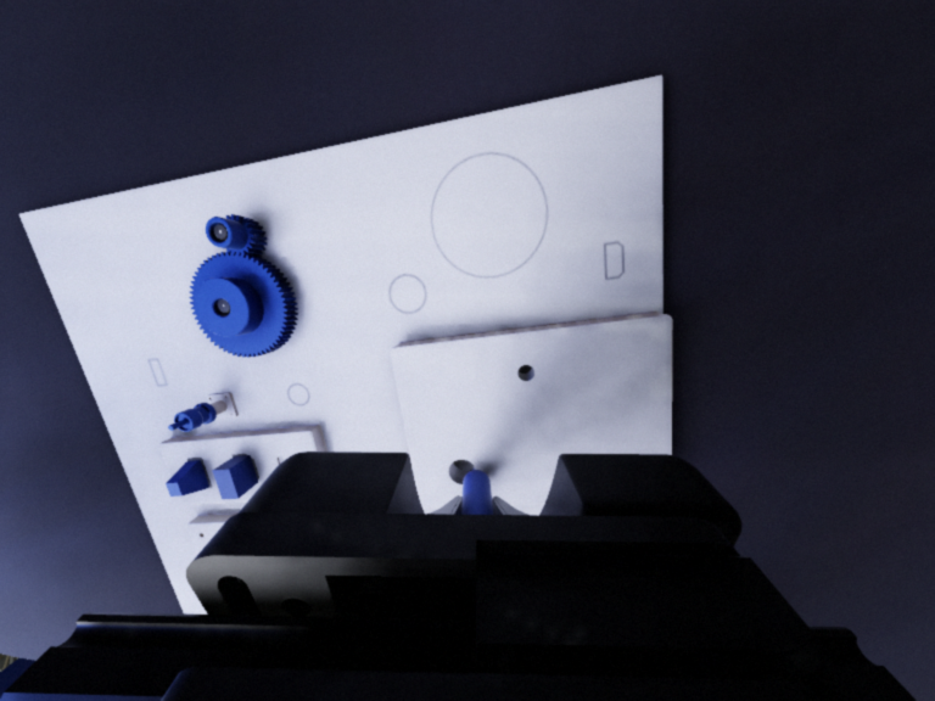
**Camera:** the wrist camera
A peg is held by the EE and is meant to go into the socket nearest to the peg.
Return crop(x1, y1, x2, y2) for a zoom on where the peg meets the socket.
crop(400, 430, 530, 560)
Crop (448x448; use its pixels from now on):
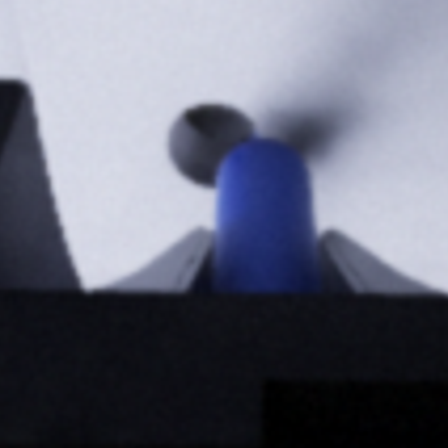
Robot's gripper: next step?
Tilt the peg's tail end 3° to the left and 10° away from the viewer, pivoting on its leading end. Shift the peg 9.2 mm to the left. Then slide it straight in.
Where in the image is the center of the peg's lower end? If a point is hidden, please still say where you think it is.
[264, 182]
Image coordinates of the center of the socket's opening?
[215, 146]
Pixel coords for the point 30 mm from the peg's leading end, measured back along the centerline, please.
[266, 289]
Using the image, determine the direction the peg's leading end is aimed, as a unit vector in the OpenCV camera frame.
[0.02, -0.05, 1.00]
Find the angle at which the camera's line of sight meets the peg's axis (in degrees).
27°
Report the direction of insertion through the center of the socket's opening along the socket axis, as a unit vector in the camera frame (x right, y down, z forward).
[0.10, -0.21, 0.97]
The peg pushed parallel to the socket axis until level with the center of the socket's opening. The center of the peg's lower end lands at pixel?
[266, 158]
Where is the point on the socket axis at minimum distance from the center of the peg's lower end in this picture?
[210, 170]
